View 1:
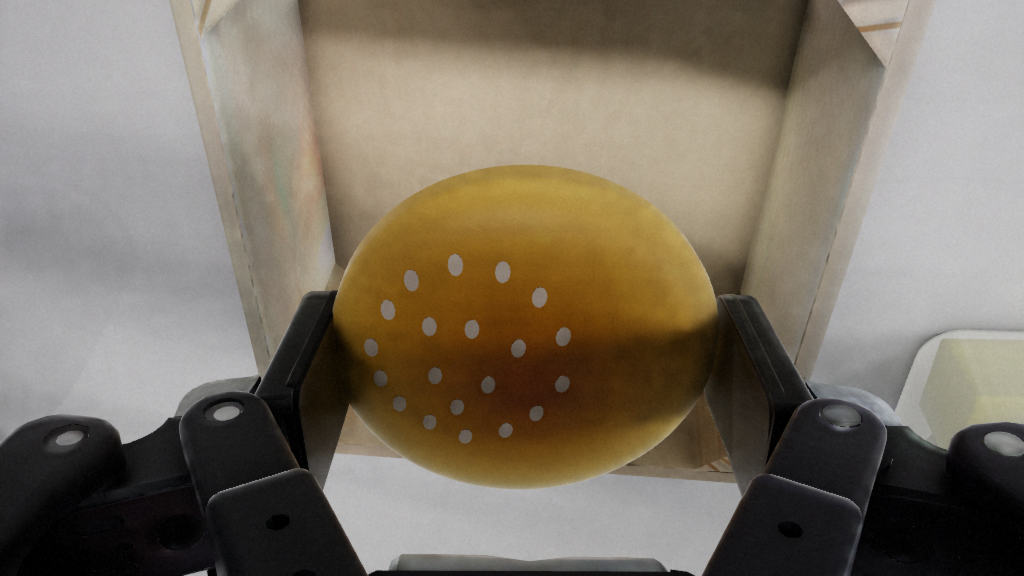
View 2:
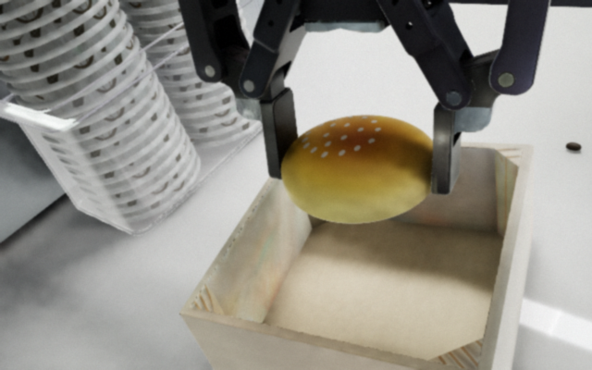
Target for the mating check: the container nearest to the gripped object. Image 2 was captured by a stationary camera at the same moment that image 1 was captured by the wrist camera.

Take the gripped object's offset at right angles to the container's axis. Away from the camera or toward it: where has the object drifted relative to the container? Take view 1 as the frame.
Toward it

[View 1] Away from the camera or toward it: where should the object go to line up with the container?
Away from it

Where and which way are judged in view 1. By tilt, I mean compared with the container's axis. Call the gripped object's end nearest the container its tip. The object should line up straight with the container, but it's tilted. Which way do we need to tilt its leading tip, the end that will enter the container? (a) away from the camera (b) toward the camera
b

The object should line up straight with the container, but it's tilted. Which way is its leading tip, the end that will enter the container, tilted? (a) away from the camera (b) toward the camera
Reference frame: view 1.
a

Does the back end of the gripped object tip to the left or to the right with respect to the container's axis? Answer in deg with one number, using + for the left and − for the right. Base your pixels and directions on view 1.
-4

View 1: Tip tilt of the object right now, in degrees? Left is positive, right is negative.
+4°

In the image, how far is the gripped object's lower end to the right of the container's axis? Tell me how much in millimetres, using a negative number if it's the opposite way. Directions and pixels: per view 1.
0.5
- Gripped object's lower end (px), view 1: (523, 326)
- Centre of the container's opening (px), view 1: (527, 267)
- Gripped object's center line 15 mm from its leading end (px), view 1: (524, 379)
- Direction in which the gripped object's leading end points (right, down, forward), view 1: [0.00, -0.57, 0.82]
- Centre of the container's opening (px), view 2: (364, 225)
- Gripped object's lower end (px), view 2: (360, 174)
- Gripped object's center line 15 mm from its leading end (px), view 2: (357, 146)
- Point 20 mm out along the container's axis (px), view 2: (356, 193)
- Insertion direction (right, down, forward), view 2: [0.25, 0.75, 0.61]
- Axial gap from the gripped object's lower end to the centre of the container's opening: 25.8 mm
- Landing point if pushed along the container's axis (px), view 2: (370, 216)
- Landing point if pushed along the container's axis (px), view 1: (532, 244)

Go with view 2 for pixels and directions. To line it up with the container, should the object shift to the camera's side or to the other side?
the camera's side

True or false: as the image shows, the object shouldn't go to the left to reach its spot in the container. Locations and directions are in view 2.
False

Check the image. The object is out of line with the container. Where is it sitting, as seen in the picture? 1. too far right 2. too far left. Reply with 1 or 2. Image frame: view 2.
1
